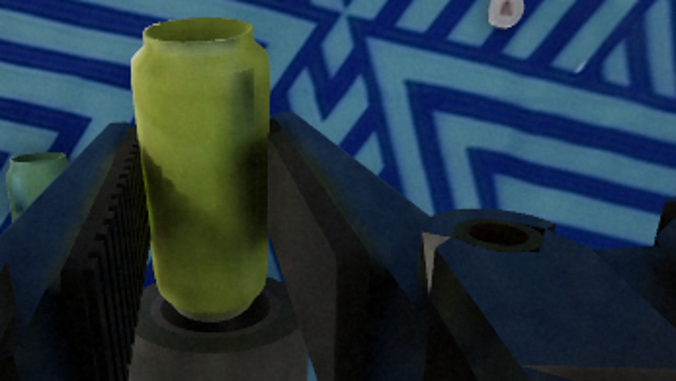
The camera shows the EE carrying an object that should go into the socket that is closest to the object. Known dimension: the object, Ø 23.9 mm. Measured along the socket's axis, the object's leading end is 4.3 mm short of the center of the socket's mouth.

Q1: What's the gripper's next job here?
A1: Swing the object's back end 15.1° away from the camera, pivoting on its leading end. Shift the object 0.7 mm right and 2.5 mm away from the camera. Then slide it straight in.
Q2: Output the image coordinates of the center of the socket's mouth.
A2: (215, 305)
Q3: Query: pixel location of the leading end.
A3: (212, 292)
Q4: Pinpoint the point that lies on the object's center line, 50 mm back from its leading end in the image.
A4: (200, 65)
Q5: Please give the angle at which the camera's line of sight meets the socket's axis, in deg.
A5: 64.0°
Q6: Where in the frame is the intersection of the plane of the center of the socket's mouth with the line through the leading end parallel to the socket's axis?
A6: (212, 310)
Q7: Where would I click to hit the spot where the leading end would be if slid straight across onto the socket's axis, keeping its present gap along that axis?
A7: (215, 288)
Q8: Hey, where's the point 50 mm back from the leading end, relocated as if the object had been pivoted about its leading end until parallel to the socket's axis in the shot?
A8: (204, 54)
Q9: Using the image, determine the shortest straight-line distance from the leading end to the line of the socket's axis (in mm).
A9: 2.6 mm
